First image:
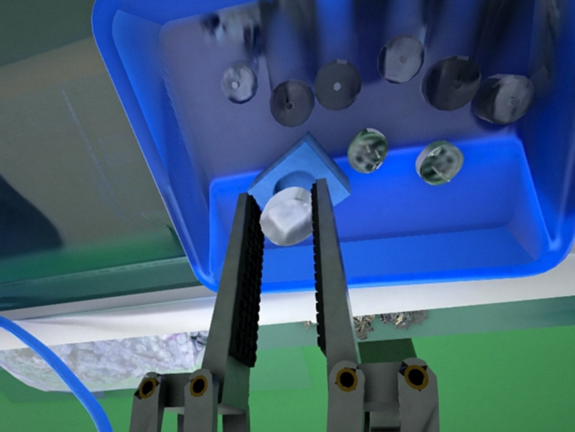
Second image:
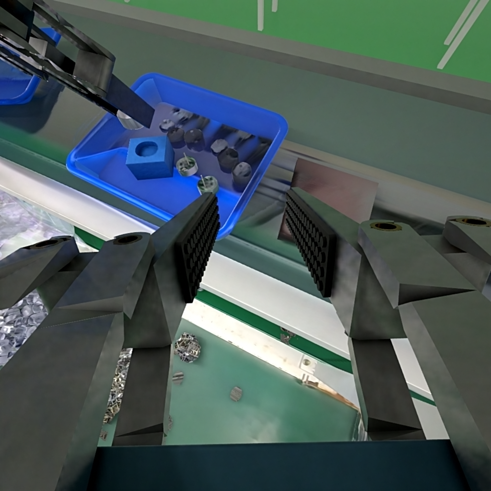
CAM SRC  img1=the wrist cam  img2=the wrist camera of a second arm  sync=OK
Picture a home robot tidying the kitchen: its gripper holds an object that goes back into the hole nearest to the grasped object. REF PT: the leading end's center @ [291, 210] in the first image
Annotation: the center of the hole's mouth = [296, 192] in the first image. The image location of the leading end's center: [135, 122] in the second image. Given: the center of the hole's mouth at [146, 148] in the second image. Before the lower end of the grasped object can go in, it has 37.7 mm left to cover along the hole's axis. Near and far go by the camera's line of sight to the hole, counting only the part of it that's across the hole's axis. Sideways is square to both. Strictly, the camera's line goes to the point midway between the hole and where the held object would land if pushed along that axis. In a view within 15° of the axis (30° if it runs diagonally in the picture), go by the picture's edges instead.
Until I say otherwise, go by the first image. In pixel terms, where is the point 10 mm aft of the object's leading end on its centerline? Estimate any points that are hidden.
[289, 218]
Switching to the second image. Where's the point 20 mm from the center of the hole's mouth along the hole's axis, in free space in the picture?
[139, 136]
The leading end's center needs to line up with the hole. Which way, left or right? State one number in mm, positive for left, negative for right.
+4.6
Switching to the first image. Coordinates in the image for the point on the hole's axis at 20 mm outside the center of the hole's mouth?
[292, 204]
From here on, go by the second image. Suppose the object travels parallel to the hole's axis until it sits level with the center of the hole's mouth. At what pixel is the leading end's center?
[149, 147]
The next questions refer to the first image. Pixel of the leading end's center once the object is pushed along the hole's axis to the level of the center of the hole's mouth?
[298, 185]
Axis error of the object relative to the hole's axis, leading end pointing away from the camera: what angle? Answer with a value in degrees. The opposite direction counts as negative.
0
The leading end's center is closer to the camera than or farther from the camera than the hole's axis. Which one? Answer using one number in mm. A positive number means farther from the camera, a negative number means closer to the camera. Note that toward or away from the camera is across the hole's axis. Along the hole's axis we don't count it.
-4.6
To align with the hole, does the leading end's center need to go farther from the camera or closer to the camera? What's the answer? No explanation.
Farther
